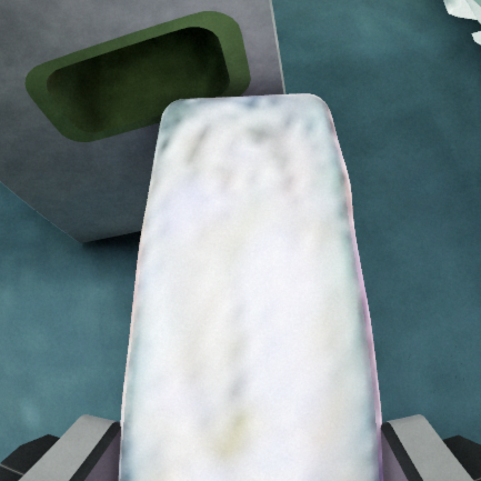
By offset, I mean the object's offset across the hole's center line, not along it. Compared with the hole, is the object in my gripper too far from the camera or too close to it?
It's too far from the camera.

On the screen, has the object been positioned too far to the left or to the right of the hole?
It has been positioned too far to the right.

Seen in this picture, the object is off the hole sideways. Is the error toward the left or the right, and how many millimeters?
Toward the right, 22 mm

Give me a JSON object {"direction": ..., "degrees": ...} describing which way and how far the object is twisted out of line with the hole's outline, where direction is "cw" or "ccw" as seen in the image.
{"direction": "cw", "degrees": 7}

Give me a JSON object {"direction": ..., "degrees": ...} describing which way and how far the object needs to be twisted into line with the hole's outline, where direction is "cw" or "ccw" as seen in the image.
{"direction": "ccw", "degrees": 7}

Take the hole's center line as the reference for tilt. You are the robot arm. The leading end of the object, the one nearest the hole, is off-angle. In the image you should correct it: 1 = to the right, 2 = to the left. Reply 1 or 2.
2
